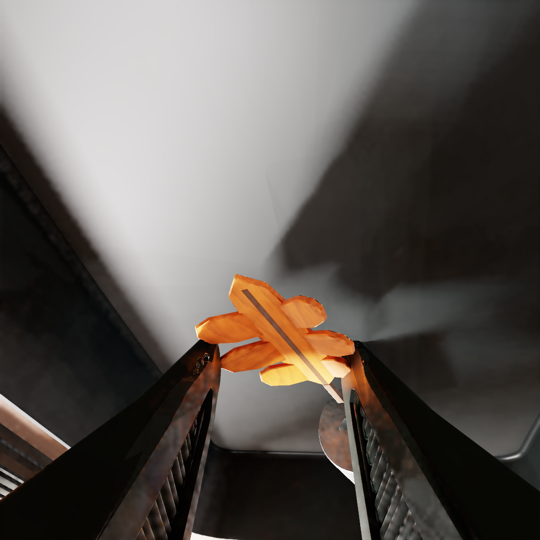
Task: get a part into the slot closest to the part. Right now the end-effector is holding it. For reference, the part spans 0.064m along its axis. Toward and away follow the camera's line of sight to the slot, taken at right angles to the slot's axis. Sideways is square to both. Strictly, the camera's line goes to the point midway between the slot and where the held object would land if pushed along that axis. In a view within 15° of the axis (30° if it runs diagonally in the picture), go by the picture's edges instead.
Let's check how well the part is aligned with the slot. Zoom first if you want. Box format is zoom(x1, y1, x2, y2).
zoom(240, 280, 390, 430)
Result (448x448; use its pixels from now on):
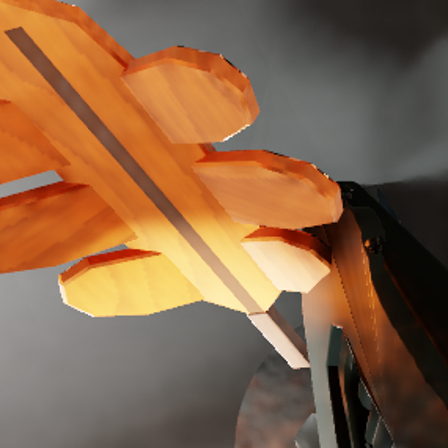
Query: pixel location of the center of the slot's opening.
(358, 426)
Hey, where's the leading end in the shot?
(302, 359)
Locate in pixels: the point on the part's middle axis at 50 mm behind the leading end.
(82, 102)
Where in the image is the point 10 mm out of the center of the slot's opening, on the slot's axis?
(321, 381)
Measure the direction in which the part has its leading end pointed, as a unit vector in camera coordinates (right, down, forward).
[0.48, 0.64, 0.60]
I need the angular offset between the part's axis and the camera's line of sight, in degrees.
30°
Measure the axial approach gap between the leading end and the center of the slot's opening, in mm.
5 mm
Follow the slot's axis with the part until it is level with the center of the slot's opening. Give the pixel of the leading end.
(320, 381)
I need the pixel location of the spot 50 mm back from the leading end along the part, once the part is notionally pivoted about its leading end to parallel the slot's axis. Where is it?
(61, 66)
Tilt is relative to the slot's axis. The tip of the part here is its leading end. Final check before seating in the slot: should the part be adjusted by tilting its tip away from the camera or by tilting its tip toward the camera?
It should be adjusted by tilting its tip 6° toward the camera.
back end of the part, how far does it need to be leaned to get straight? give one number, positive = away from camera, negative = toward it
+6°
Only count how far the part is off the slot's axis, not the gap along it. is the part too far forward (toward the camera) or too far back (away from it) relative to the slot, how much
too far back, 7 mm
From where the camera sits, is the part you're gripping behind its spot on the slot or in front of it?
Behind
